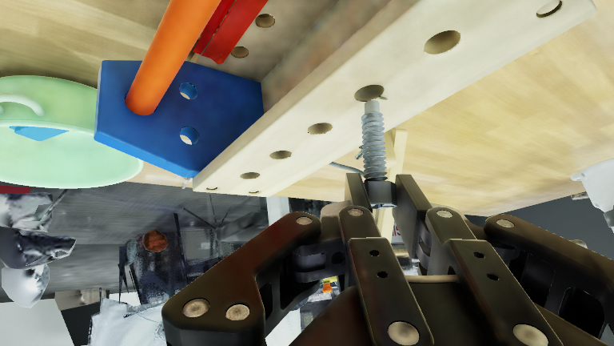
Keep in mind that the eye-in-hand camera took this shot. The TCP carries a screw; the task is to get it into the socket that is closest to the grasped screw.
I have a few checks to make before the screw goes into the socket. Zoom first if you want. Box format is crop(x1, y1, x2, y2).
crop(310, 70, 450, 210)
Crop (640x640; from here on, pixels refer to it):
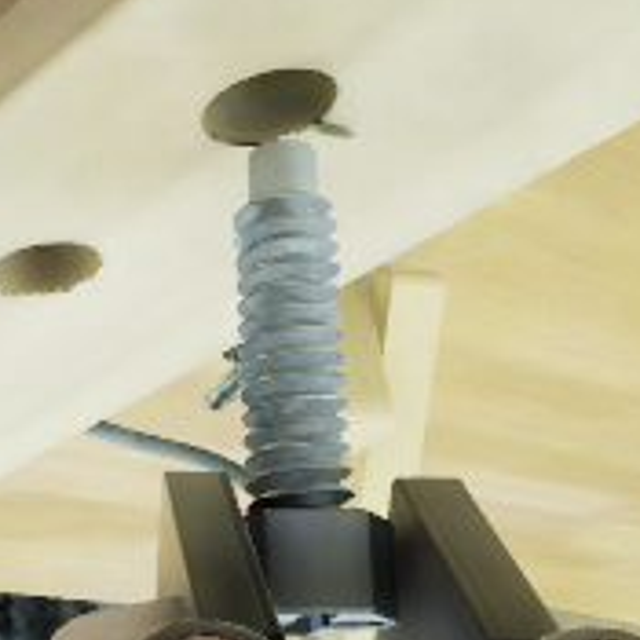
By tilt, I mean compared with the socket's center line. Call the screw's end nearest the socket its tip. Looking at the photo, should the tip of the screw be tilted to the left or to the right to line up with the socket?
To the left.
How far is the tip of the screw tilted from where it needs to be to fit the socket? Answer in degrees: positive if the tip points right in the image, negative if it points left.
+8.3°
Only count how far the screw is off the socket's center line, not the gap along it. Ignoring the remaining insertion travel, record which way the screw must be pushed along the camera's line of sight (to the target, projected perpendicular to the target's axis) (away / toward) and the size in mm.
Toward, 3.4 mm
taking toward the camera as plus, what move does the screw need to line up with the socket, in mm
+3.4 mm
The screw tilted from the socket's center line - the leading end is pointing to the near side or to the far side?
Near side
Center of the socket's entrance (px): (271, 108)
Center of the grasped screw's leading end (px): (281, 151)
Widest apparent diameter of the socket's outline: 139 px
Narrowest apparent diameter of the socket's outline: 68 px
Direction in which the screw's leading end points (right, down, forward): [-0.01, -0.97, 0.22]
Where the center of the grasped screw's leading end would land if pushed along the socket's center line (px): (275, 123)
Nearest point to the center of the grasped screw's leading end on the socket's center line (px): (277, 136)
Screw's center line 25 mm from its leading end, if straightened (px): (327, 363)
